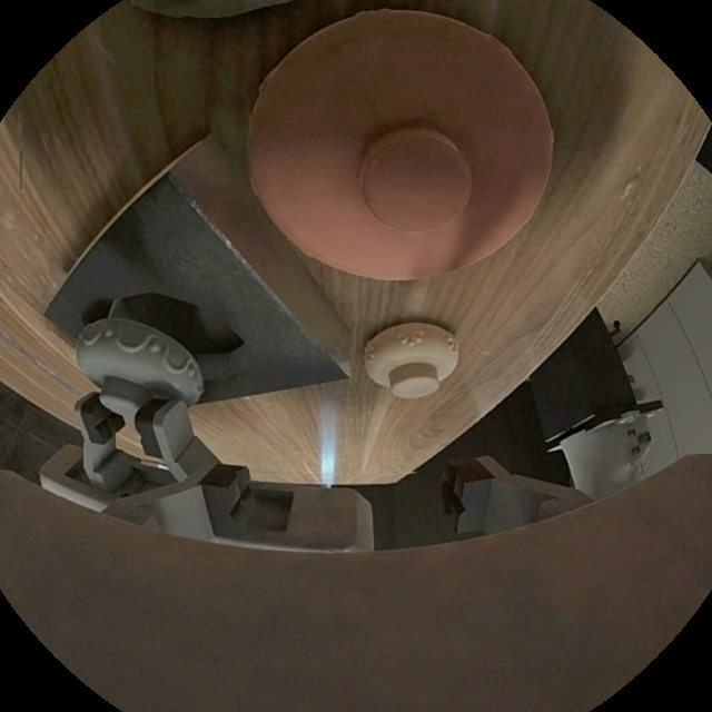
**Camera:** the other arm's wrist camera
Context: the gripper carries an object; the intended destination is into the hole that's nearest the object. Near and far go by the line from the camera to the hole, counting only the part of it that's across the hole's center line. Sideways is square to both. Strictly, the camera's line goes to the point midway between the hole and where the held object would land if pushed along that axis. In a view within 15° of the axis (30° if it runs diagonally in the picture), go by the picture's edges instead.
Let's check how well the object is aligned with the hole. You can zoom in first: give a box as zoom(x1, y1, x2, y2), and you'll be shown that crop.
zoom(0, 220, 330, 550)
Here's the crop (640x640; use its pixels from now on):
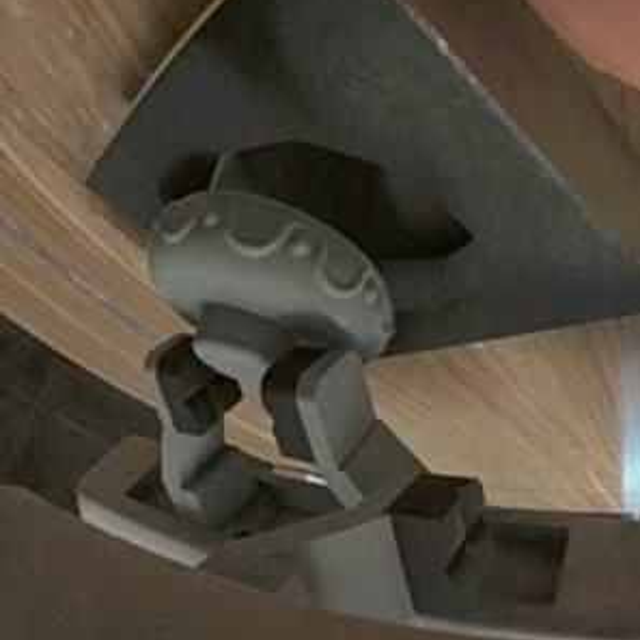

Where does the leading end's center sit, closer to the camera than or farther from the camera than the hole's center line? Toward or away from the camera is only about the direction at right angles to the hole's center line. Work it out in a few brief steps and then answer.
Leading end at (278, 259), hole at (338, 243)
Gap along the axis ≈ 3.7 mm
Pushed straight in, it lands at (283, 245)
Its miss has a component of 23.2 px farther from the camera
Scale that way ≈ 1.97 px/mm
Offset = 23.2 / 1.97 = 11.8 mm
=> farther

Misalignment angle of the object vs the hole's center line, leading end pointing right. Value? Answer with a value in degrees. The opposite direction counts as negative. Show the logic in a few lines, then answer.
Leading end at (278, 259)
20 mm back along its center line: (252, 340)
If it were straight, that would be at (253, 340)
The difference has a component of 0.9 px left
At about 4.35 px/mm, that's 0.9 / 4.35 = 0.2 mm
Its tail end leans asin(0.2 / 20) = 1° that way, so its leading end points right
=> 1
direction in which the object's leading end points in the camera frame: [-0.01, -0.85, 0.52]
